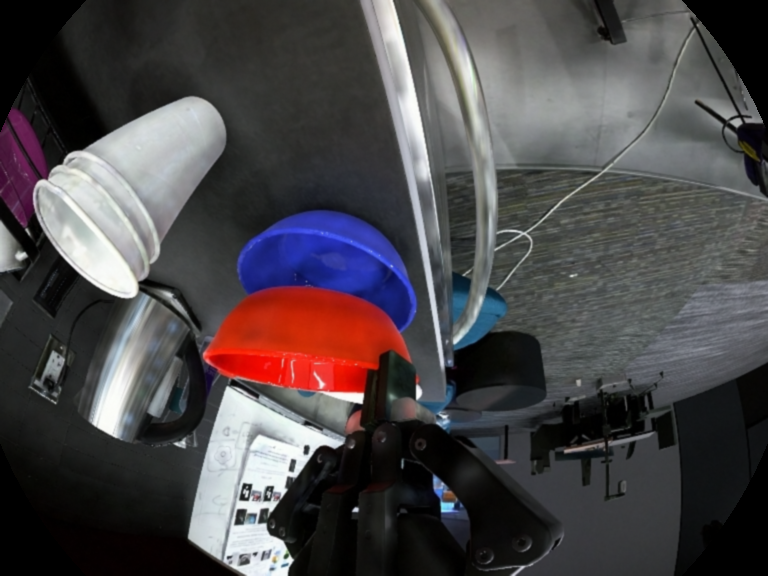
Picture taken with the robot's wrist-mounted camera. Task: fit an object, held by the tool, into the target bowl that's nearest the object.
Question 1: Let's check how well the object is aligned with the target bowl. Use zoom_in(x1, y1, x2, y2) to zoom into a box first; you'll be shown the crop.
zoom_in(190, 110, 480, 400)
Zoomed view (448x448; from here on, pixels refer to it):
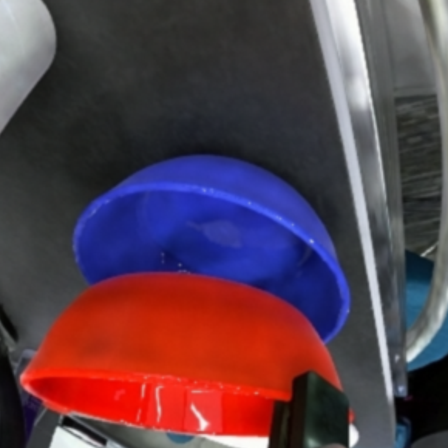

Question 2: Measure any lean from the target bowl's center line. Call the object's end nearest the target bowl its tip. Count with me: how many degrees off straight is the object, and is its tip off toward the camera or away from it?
7.3 degrees, toward the camera.

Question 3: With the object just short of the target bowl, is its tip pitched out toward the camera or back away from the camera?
Out toward the camera

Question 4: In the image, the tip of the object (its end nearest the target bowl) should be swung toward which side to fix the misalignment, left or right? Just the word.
right

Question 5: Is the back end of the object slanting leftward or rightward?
It slants rightward.

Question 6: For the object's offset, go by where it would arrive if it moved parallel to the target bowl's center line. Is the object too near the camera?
Yes

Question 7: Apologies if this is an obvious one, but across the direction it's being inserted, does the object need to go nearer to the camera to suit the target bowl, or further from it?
further
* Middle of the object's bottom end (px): [194, 320]
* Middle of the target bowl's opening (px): [204, 294]
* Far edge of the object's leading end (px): [184, 350]
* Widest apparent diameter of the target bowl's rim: 273 px
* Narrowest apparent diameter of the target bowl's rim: 150 px
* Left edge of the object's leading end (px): [85, 302]
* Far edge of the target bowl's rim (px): [187, 347]
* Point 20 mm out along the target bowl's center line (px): [193, 329]
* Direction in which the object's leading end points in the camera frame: [0.02, -0.89, 0.45]
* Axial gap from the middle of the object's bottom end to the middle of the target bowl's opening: 18.6 mm
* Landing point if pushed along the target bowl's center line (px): [205, 287]
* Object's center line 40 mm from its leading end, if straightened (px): [170, 401]
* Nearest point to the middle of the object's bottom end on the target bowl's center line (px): [194, 326]
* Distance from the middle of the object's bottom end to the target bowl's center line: 6.4 mm
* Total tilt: 12.1 degrees
